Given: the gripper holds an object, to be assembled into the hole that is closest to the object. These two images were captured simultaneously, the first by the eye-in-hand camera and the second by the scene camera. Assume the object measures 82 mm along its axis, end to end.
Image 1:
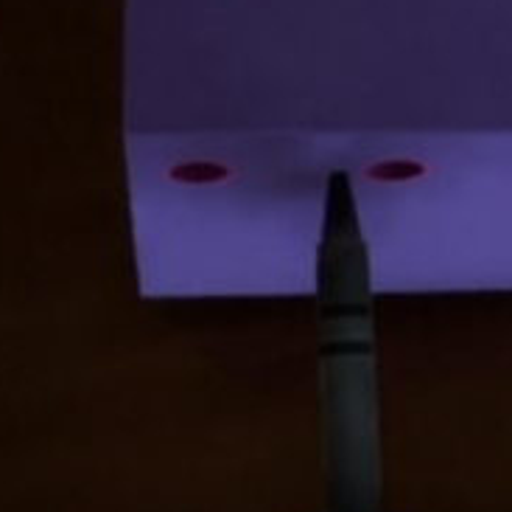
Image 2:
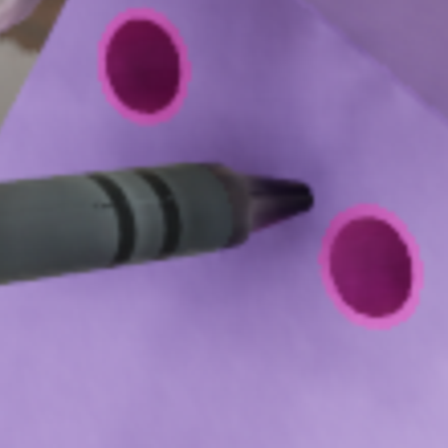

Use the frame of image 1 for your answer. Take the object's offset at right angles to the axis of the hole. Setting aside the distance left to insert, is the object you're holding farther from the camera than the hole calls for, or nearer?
Nearer

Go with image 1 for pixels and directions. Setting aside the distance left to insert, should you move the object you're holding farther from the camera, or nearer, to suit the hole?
Farther

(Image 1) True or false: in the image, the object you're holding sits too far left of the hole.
True
